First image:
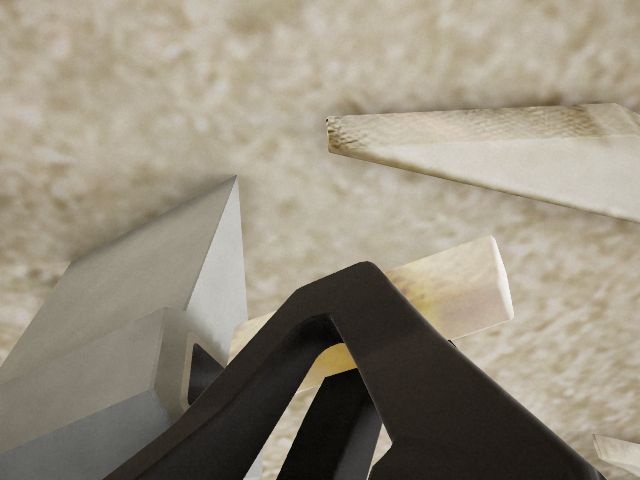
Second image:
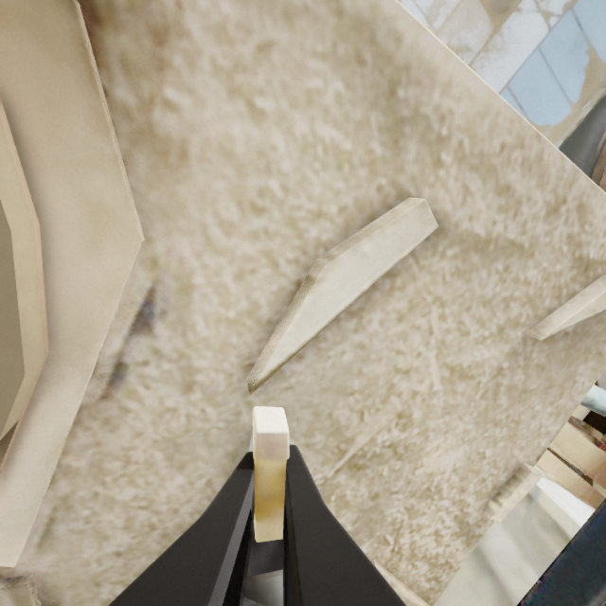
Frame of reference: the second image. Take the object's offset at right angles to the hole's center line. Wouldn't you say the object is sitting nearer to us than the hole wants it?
No
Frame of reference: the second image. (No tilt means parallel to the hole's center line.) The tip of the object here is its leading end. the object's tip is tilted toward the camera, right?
no
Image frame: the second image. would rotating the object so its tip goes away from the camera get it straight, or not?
no
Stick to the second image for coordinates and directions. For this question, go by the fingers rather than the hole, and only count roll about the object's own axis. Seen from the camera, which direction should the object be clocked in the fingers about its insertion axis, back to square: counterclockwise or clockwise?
clockwise
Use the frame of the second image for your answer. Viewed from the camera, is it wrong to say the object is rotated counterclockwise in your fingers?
No
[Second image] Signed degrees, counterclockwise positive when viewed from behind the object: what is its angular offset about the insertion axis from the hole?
-2.2
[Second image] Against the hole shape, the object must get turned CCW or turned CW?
CCW
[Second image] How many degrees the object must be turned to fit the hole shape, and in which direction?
2.2° counterclockwise
